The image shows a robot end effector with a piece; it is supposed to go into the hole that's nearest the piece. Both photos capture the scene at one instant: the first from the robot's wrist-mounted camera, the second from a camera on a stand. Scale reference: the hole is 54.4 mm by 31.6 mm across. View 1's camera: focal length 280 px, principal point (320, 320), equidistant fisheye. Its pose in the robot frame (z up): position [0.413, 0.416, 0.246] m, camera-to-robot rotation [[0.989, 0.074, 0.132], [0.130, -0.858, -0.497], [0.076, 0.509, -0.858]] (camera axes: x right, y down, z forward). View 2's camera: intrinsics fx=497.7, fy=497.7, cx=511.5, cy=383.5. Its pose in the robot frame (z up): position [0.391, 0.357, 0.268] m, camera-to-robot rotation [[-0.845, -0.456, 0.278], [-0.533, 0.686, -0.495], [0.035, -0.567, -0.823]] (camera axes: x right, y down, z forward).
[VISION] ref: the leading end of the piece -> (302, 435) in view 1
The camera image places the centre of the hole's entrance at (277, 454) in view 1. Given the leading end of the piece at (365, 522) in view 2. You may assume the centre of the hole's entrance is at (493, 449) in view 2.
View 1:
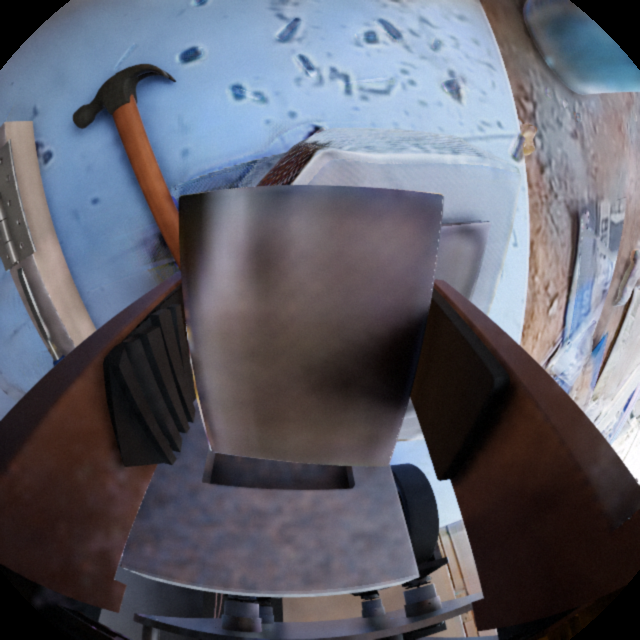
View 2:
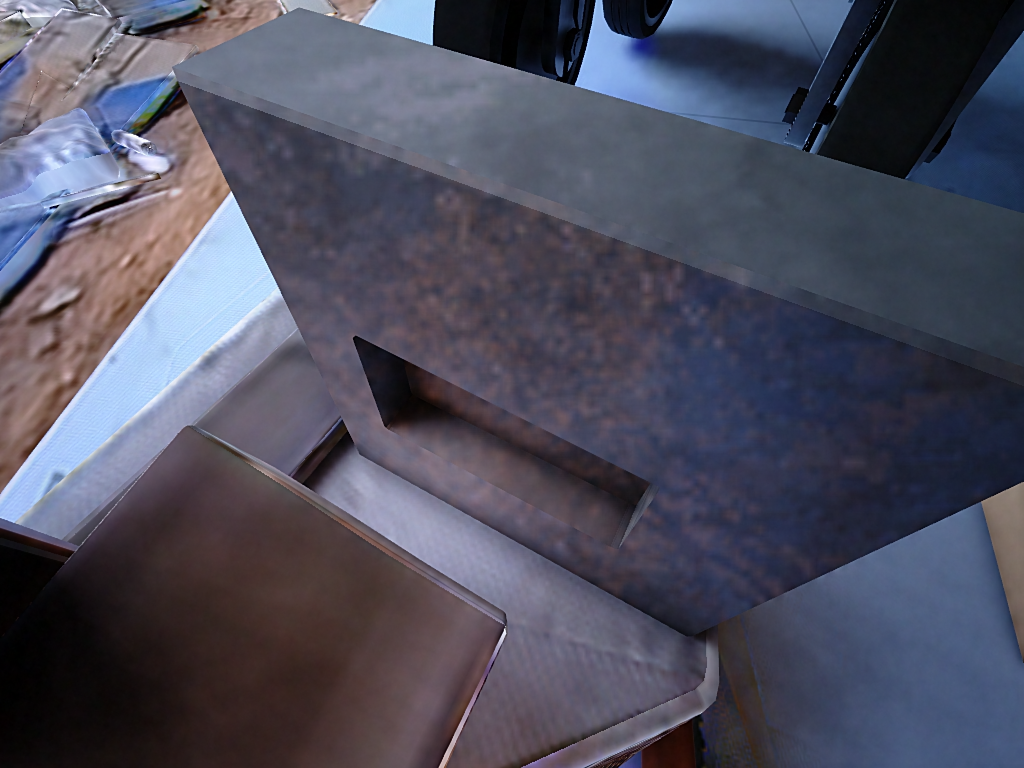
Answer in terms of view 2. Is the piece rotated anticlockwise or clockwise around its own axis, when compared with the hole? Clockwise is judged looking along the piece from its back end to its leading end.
Clockwise

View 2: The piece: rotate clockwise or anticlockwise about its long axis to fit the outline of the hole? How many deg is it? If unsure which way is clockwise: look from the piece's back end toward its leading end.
5° anticlockwise

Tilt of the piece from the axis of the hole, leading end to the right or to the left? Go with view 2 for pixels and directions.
Left

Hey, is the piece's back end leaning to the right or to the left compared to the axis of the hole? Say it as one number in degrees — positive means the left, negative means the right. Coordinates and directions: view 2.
-3

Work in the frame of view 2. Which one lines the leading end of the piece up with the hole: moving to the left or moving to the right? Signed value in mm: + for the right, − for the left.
10

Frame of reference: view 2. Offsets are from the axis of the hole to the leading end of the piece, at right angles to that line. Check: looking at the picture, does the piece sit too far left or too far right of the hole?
Too far left

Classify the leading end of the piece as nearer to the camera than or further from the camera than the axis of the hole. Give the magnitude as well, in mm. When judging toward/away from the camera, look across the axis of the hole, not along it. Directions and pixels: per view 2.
5 mm nearer

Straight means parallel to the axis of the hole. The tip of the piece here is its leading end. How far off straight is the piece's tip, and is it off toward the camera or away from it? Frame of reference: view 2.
11°, toward the camera

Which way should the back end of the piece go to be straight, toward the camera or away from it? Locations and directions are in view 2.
Toward the camera, by 11°.
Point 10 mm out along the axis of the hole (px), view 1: (276, 439)
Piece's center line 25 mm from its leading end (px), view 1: (303, 363)
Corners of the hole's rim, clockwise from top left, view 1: (214, 420), (343, 421), (355, 487), (201, 485)
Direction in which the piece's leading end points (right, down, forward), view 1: [-0.05, 0.94, 0.33]
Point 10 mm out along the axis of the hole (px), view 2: (463, 495)
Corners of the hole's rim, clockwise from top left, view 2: (350, 333), (663, 483), (617, 550), (384, 427)
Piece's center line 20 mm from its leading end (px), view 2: (278, 659)
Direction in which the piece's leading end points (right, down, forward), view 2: [0.47, -0.81, 0.34]
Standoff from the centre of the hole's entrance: 23 mm
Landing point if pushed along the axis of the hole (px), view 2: (450, 406)
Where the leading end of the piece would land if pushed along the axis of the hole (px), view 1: (300, 471)
